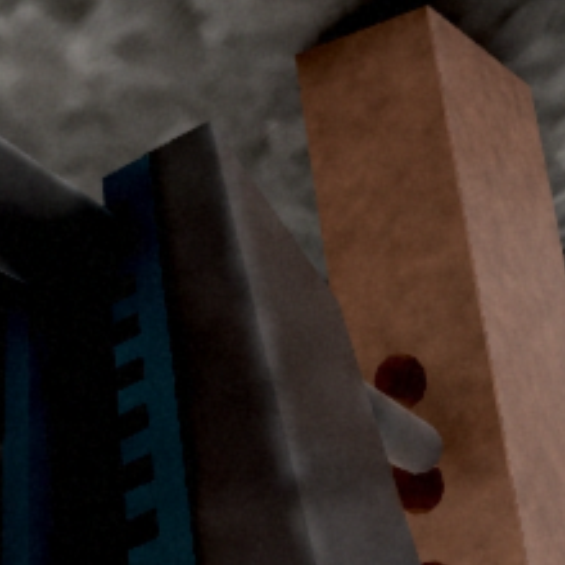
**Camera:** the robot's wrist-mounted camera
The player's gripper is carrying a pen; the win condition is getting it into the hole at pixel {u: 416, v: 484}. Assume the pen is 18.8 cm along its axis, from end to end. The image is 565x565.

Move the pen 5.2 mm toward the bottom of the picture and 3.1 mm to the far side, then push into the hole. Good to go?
No. Tilt the pen's tail end 7 degrees toward the bottom of the picture and 10 degrees to the far side, pivoting on its leading end. Then make that move, and slide it straight in.

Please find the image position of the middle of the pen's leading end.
(421, 449)

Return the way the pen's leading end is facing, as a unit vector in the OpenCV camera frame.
[0.33, 0.26, 0.91]

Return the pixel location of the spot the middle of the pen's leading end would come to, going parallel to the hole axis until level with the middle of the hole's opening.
(435, 450)
